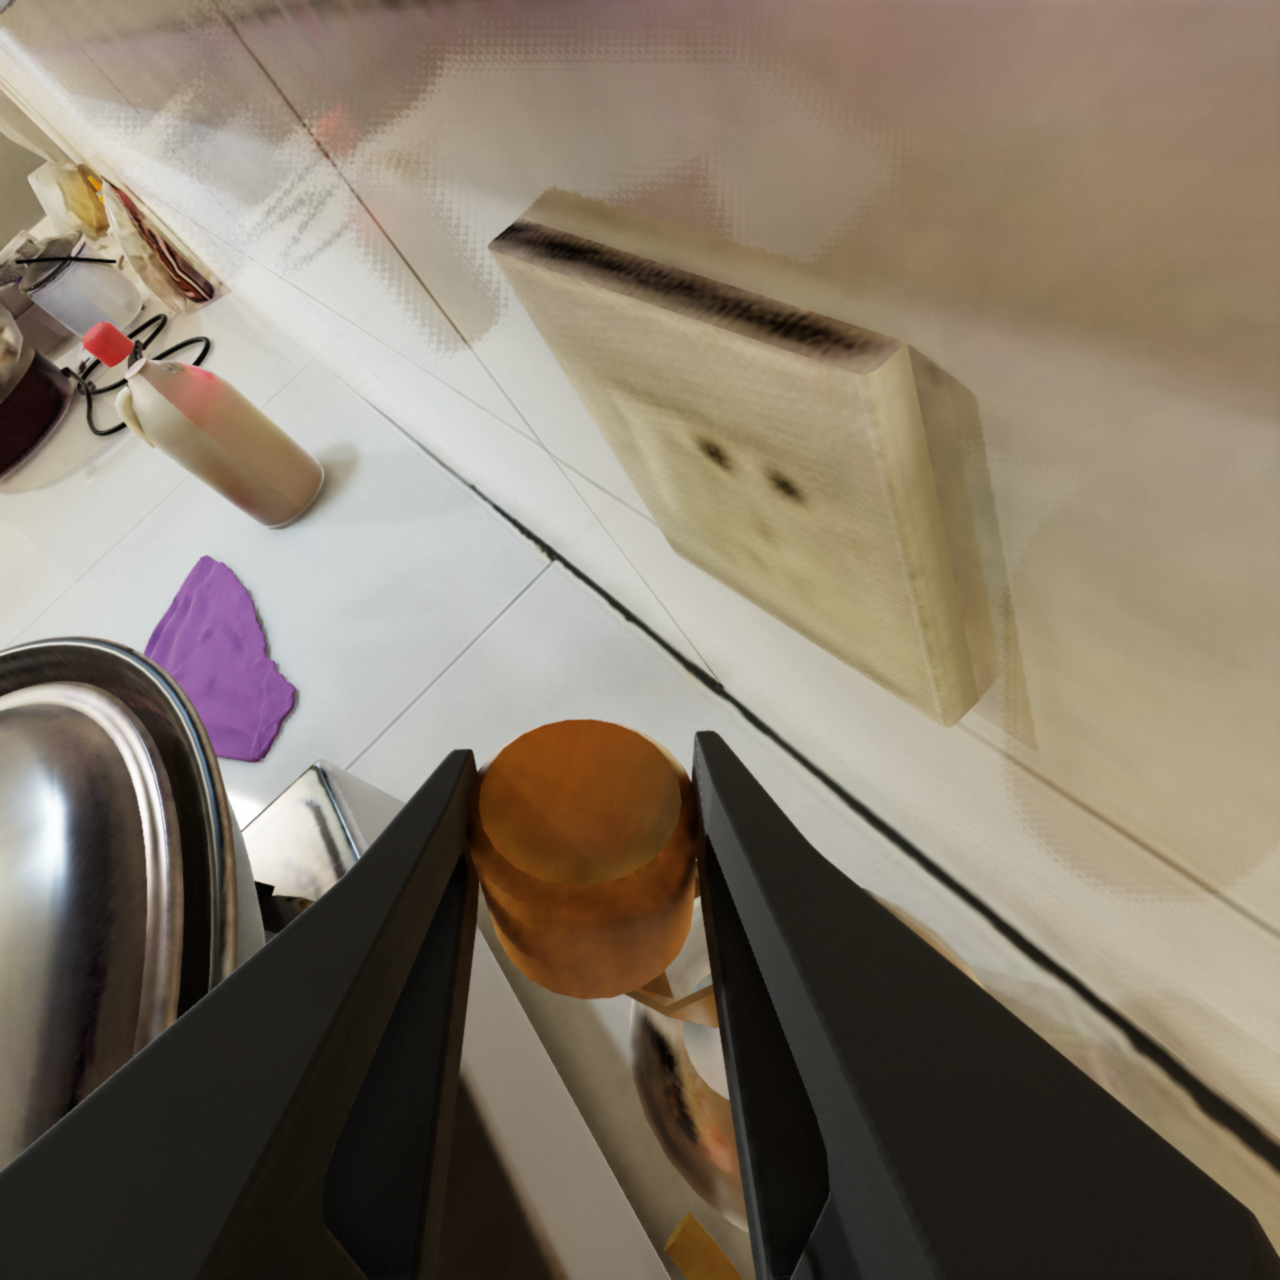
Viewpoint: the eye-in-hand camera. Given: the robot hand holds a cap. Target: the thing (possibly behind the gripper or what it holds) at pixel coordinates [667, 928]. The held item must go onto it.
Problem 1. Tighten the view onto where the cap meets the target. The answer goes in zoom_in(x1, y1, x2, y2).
zoom_in(270, 650, 830, 1210)
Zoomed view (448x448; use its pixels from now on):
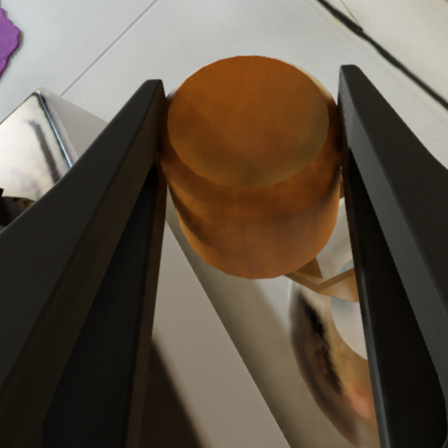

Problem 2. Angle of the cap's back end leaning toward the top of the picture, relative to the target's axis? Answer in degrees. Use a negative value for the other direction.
25.8

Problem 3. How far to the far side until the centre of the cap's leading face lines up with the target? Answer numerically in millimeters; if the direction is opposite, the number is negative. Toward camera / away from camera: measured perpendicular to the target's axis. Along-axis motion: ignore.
-6

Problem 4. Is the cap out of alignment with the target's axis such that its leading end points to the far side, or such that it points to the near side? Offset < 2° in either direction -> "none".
Far side

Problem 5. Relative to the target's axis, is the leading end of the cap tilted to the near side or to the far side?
Far side
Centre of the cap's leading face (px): (258, 197)
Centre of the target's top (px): (318, 223)
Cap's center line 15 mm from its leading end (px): (258, 157)
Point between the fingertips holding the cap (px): (252, 96)
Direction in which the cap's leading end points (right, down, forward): [-0.04, 0.75, 0.67]
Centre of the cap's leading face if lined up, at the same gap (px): (281, 205)
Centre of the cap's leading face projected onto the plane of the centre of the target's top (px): (297, 215)
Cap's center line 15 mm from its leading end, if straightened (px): (221, 179)
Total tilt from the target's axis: 30.7°
